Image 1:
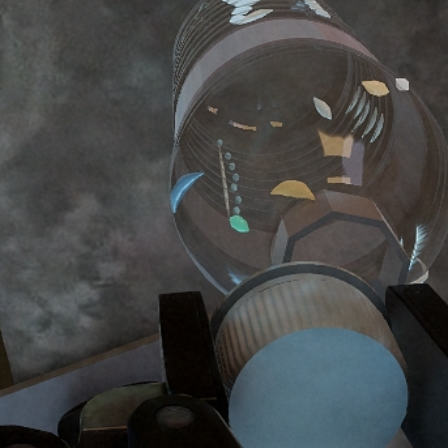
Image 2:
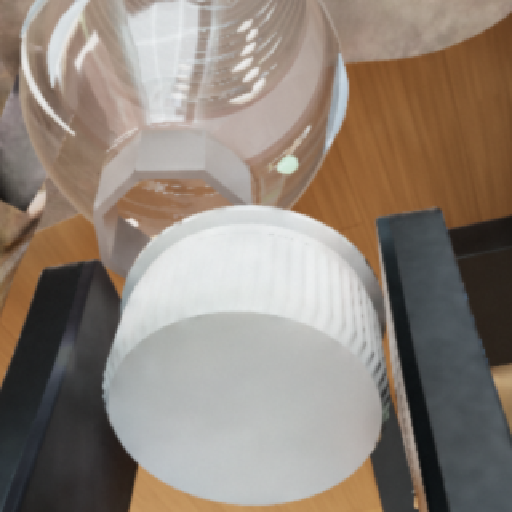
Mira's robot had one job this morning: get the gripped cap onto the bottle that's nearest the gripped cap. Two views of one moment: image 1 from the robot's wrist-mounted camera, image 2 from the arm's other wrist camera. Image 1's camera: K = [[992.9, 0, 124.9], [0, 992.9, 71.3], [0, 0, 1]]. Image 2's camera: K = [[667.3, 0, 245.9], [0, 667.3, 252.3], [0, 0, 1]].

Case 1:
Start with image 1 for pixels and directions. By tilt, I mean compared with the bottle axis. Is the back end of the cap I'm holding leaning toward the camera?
No.

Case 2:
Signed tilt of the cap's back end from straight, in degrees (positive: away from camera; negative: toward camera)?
+7.7°

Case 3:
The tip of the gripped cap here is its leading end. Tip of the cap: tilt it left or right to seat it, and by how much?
Right by 2.4°

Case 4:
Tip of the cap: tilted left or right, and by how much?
Left by 2.4°

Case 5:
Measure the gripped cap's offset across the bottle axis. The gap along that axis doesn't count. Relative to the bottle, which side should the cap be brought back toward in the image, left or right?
Right

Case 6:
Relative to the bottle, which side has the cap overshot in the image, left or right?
Left

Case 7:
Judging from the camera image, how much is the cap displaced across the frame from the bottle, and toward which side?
11.1 mm toward the left
